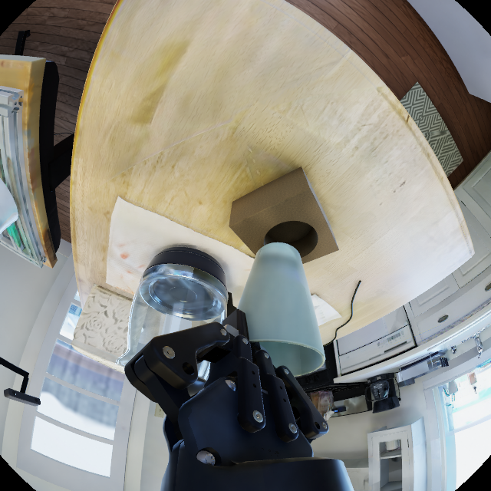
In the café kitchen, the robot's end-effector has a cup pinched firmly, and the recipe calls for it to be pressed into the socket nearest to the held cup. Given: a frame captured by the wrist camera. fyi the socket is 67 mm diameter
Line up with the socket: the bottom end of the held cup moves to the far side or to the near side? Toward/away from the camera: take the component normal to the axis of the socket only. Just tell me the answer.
near side
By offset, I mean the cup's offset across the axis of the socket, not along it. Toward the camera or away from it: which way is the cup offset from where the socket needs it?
Away
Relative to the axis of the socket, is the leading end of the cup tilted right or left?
right
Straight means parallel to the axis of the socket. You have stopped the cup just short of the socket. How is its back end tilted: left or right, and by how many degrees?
Left, 4°
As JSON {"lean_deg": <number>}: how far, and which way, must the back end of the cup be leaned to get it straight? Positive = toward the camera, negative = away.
{"lean_deg": -7}
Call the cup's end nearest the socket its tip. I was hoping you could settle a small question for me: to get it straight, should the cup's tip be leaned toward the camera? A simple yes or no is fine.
Yes
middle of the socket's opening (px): (291, 242)
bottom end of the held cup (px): (278, 259)
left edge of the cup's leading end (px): (255, 261)
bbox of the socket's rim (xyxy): [263, 220, 318, 260]
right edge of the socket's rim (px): (318, 238)
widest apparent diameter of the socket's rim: 55 px
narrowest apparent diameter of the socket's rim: 39 px
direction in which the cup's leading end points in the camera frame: [0.13, -0.63, 0.77]
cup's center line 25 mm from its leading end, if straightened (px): (279, 276)
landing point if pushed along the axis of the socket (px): (277, 248)
